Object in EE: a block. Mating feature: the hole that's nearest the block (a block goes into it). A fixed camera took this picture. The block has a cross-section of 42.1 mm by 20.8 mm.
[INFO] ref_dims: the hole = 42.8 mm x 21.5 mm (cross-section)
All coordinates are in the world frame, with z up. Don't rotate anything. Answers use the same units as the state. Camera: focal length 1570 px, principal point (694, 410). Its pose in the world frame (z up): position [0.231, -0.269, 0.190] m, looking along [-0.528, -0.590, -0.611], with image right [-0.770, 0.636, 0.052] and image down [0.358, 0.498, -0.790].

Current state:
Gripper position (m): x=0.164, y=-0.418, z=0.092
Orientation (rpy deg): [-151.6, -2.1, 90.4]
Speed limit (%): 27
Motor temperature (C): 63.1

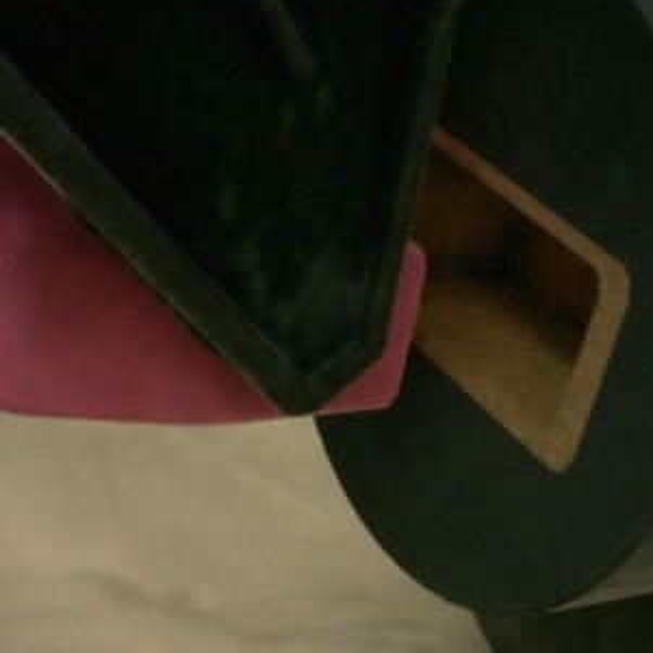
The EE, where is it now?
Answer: x=0.164, y=-0.418, z=0.092
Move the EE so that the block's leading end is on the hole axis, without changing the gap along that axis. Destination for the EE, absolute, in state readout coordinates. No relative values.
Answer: x=0.162, y=-0.404, z=0.096
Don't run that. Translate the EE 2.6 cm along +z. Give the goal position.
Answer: x=0.164, y=-0.418, z=0.118
